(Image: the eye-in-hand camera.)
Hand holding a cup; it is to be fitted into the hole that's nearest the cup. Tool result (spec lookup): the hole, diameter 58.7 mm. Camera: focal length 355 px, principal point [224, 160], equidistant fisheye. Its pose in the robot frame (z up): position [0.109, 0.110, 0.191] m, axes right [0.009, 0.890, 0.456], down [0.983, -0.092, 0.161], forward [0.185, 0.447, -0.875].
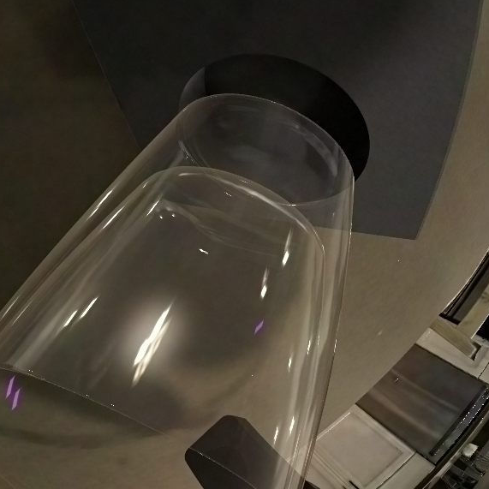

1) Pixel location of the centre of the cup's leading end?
[262, 161]

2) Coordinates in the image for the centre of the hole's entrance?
[269, 140]

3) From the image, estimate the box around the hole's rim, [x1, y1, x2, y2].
[179, 53, 369, 202]

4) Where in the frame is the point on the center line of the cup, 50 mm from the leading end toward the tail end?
[179, 339]

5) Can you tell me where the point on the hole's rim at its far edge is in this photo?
[249, 193]

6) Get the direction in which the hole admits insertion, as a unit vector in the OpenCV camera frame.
[0.34, -0.71, 0.62]

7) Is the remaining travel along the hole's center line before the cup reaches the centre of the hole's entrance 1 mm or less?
no

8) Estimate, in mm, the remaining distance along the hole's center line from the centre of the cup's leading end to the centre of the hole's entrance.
11 mm

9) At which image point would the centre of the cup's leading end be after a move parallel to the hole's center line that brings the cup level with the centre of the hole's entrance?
[272, 134]

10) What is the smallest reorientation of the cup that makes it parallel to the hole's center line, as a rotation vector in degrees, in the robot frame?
[-5, -6, -3]

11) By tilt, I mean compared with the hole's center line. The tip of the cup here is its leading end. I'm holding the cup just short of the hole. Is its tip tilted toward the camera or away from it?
Toward the camera.

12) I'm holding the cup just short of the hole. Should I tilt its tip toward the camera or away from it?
Away from the camera.

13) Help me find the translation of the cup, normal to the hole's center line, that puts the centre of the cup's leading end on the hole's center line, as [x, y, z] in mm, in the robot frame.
[2.2, 0.4, -2.1]

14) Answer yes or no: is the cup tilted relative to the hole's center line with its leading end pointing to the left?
no

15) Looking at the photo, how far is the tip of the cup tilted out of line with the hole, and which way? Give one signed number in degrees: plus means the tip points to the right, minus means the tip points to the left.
2.7°

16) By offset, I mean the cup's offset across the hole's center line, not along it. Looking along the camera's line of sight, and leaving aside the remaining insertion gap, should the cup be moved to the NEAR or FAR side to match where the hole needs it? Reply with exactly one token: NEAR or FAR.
FAR

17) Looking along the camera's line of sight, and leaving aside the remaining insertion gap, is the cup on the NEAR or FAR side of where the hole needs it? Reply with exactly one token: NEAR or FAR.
NEAR

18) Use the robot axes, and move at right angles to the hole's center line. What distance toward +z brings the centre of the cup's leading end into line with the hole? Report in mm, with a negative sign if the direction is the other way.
-2
